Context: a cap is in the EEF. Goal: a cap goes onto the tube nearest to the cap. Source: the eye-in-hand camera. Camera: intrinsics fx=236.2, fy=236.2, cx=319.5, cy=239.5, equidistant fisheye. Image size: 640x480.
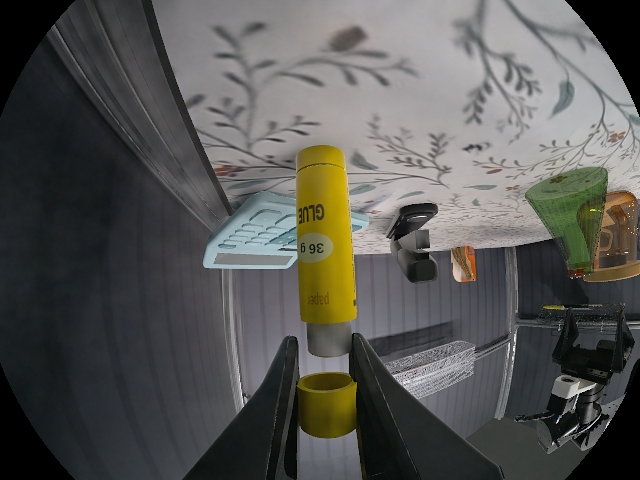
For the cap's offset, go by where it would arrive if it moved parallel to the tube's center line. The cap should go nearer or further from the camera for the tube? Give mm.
Further, 8.9 mm.

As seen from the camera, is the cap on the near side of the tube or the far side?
near

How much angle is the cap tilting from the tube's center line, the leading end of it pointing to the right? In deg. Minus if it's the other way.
-1

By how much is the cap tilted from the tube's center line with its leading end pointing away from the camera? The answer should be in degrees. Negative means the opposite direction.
4

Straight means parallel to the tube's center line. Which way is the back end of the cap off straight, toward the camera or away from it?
Toward the camera, by 4°.

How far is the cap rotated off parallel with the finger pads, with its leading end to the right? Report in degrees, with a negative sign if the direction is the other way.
-1

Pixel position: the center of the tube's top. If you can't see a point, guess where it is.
(330, 351)

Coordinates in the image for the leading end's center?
(326, 381)

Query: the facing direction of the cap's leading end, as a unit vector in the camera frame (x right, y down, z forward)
[-0.06, -0.97, 0.23]

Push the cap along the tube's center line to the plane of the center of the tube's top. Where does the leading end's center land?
(325, 357)
